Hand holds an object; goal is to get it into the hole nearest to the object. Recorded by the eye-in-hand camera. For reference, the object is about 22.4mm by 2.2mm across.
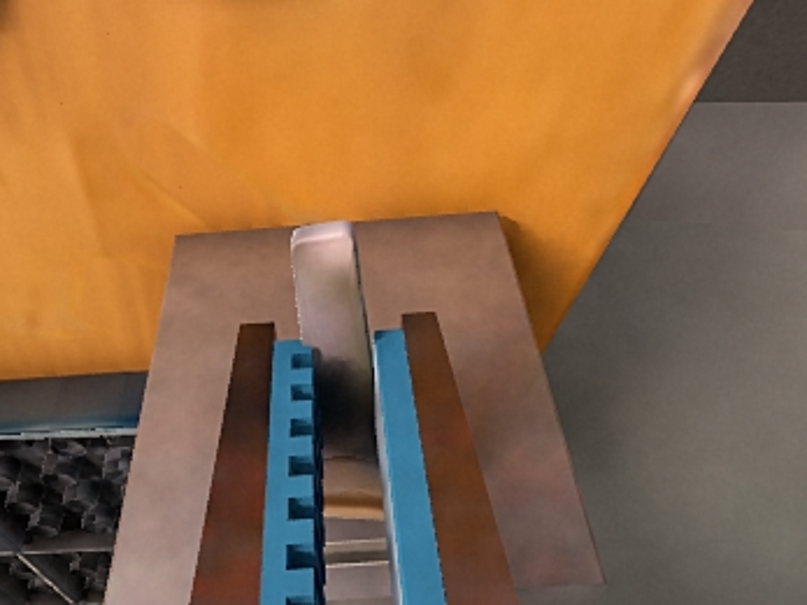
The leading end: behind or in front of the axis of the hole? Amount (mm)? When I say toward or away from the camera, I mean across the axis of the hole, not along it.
5.3 mm behind

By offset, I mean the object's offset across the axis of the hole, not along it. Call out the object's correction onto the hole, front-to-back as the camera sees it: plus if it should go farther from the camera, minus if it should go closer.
-5.3 mm

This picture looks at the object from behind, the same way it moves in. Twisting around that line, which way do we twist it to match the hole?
Counterclockwise.

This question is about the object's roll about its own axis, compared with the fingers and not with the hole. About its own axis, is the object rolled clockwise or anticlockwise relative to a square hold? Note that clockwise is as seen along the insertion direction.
clockwise

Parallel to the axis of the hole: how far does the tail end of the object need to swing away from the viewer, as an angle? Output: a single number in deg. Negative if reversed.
1

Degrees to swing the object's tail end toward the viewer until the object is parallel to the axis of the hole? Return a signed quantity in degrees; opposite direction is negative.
-1
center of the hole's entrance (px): x=359, y=552
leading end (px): x=357, y=513
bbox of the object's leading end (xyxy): [288, 504, 428, 523]
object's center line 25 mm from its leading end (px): x=349, y=434
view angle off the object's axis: 22°
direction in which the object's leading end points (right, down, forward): [0.05, 0.63, 0.77]
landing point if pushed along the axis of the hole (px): x=358, y=518
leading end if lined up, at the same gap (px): x=359, y=548
